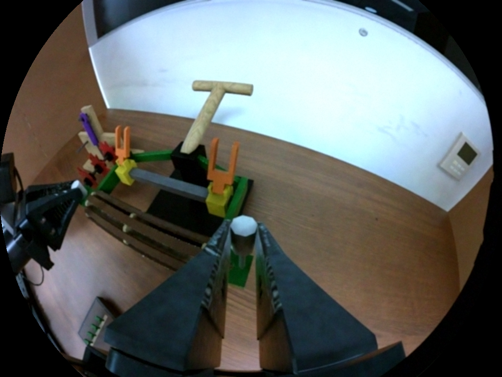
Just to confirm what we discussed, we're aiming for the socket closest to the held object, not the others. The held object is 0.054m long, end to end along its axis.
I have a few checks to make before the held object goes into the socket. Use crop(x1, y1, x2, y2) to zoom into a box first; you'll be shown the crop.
crop(200, 210, 300, 310)
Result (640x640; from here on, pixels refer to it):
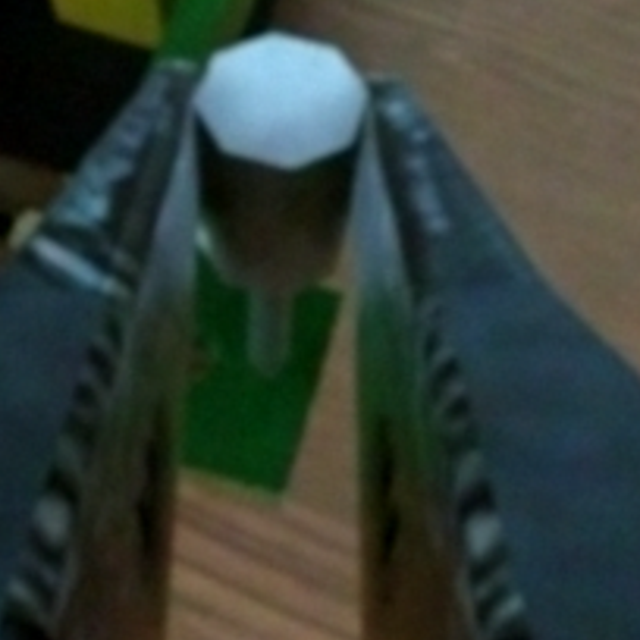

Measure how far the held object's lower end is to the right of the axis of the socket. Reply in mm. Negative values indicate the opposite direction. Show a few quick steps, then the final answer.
Leading end at (266, 372), socket at (192, 355)
Gap along the axis ≈ 2.6 mm
Pushed straight in, it lands at (266, 375)
Its miss has a component of 75.0 px right
Scale that way ≈ 8.01 px/mm
Offset = 75.0 / 8.01 = 9.4 mm
Final answer: 9.4

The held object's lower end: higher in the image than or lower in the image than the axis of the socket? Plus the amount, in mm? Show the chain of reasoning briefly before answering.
Leading end at (266, 372), socket at (192, 355)
Gap along the axis ≈ 2.6 mm
Pushed straight in, it lands at (266, 375)
Its miss has a component of 18.3 px toward the bottom of the picture
Scale that way ≈ 7.58 px/mm
Offset = 18.3 / 7.58 = 2.4 mm
Final answer: Lower, 2.4 mm

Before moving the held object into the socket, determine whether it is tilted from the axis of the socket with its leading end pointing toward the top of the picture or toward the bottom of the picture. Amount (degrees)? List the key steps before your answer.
Leading end at (266, 372)
50 mm back along its center line: (280, 126)
If it were straight, that would be at (269, 251)
The difference has a component of 132.2 px toward the top of the picture
At about 10.92 px/mm, that's 132.2 / 10.92 = 12.1 mm
Its top leans asin(12.1 / 50) = 14° that way, so its leading end points toward the bottom of the picture
Final answer: Down, 14 degrees

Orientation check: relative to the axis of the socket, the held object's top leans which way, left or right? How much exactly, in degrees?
Right, 1 degree

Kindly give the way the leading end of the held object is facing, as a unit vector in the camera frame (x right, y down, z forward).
[-0.06, 0.79, 0.62]

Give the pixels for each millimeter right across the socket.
8.0

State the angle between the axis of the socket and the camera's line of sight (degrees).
13 degrees

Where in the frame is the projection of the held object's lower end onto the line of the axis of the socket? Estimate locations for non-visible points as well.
(191, 350)

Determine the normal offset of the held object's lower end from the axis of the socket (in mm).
9.7 mm
